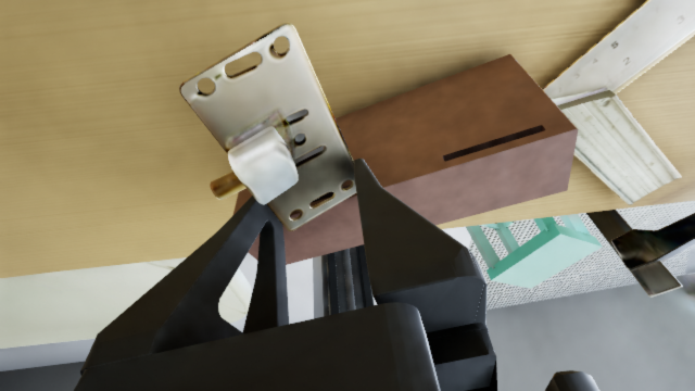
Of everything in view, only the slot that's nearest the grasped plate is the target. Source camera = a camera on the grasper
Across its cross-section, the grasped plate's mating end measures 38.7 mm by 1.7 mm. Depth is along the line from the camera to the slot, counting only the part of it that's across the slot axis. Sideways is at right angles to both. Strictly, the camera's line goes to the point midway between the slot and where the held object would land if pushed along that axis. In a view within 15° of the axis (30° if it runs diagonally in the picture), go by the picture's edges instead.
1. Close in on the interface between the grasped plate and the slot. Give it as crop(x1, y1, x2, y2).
crop(90, 30, 380, 320)
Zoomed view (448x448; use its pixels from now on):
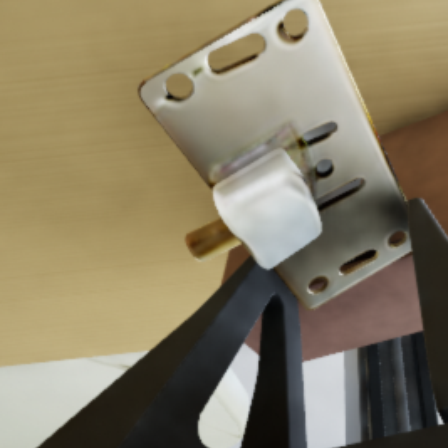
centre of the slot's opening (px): [354, 257]
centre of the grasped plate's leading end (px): [365, 278]
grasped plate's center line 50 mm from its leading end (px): [283, 133]
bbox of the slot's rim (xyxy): [296, 233, 417, 280]
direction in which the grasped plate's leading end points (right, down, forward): [0.30, 0.65, 0.70]
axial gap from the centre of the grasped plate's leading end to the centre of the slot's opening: 4.1 mm
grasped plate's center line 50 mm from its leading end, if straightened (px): [269, 142]
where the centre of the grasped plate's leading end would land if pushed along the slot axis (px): [371, 286]
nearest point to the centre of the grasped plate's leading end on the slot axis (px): [348, 249]
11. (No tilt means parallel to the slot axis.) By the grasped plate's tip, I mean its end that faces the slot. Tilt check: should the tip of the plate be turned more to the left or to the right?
right
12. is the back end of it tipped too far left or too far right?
right
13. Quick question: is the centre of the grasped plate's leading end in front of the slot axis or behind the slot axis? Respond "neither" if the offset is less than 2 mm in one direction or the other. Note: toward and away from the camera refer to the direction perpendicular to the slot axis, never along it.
in front
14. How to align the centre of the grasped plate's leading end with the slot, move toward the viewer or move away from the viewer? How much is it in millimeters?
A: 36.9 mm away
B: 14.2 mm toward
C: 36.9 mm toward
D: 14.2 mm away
D
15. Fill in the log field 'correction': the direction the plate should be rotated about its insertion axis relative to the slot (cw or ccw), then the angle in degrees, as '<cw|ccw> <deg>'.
cw 22
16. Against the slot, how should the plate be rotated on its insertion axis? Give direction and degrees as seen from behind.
Clockwise 22°
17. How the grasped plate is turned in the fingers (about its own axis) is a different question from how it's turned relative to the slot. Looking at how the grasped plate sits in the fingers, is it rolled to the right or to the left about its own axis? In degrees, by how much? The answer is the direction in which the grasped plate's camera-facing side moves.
right, 20°
